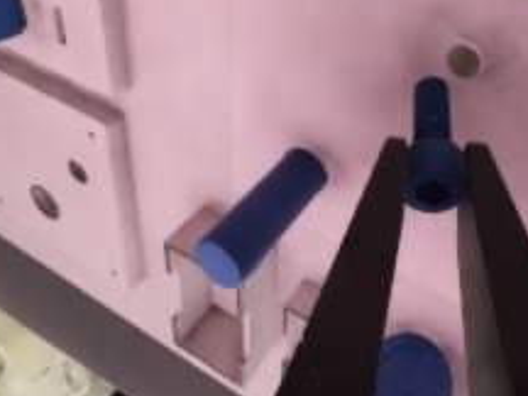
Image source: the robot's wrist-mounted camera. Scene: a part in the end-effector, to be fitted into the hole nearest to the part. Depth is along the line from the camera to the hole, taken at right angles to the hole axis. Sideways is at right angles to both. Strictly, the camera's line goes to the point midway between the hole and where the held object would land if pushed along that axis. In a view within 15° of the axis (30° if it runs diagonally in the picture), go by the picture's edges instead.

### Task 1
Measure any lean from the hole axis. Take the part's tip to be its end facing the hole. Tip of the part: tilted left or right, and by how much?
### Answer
Left by 25°
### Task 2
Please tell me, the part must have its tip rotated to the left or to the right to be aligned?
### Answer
To the right.
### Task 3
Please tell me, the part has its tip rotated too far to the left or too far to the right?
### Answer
Too far to the left.
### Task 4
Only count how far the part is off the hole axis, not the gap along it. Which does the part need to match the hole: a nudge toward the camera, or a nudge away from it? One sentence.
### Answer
It needs a nudge toward the camera.
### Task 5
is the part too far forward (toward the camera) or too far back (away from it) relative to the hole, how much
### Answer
too far back, 5.1 mm
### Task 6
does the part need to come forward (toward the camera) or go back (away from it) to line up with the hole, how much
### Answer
forward, 5.1 mm
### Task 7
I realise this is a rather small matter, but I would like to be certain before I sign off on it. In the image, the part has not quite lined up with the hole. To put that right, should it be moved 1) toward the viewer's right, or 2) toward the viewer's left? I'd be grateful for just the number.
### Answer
1
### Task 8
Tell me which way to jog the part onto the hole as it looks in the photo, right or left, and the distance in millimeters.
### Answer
Right, 2.6 millimeters
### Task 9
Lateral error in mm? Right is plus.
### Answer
-2.6 mm
